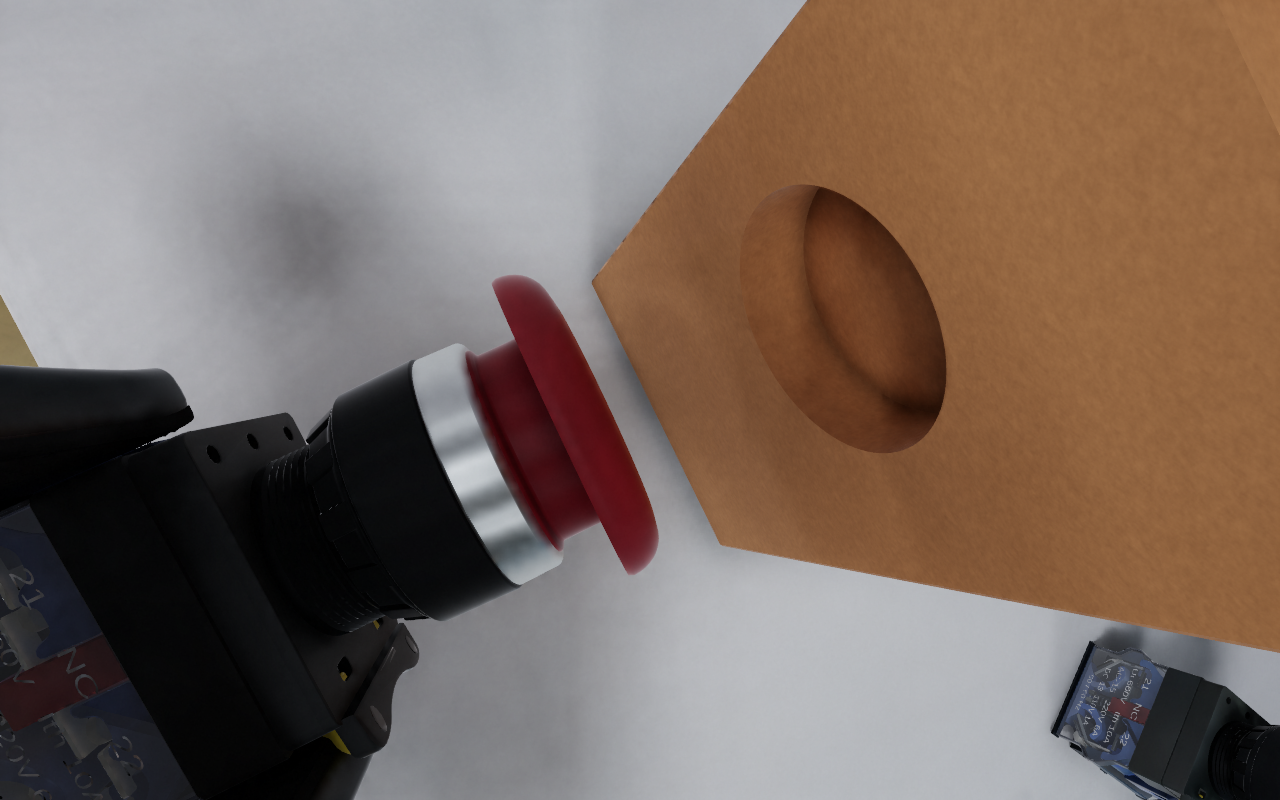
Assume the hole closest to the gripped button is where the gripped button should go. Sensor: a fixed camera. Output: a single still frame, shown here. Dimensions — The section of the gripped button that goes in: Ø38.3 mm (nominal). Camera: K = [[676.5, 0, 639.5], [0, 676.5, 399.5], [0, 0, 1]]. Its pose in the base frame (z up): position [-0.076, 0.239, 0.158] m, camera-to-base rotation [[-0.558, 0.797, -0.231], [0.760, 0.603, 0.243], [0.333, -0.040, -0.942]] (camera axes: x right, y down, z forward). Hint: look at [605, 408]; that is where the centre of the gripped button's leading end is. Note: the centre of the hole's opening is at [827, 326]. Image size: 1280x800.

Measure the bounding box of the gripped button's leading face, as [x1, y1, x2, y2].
[543, 274, 669, 541]

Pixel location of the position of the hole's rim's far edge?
[762, 356]

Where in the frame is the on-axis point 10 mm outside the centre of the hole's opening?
[770, 355]

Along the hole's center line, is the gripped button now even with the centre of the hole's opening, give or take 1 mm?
No

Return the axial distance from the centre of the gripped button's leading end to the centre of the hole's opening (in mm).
34.2

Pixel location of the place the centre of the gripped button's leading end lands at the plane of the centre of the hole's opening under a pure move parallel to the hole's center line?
[821, 301]

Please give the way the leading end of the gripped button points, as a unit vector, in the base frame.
[-0.86, 0.45, 0.22]

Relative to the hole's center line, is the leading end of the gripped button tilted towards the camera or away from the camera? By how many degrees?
13° towards

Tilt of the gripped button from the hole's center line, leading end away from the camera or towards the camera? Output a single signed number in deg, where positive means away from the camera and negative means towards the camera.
-13

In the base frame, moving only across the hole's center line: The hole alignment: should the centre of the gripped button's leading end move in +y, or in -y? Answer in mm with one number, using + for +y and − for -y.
3.1

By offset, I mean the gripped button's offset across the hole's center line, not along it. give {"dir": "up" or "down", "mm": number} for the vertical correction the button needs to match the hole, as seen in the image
{"dir": "down", "mm": 3.4}

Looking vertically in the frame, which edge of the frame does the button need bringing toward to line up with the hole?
The bottom edge

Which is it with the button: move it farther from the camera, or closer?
Move it farther from the camera, 1.3 mm.

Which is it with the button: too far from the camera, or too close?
Too close to the camera, 1.3 mm.

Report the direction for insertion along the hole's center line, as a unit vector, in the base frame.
[-0.88, 0.47, 0.00]
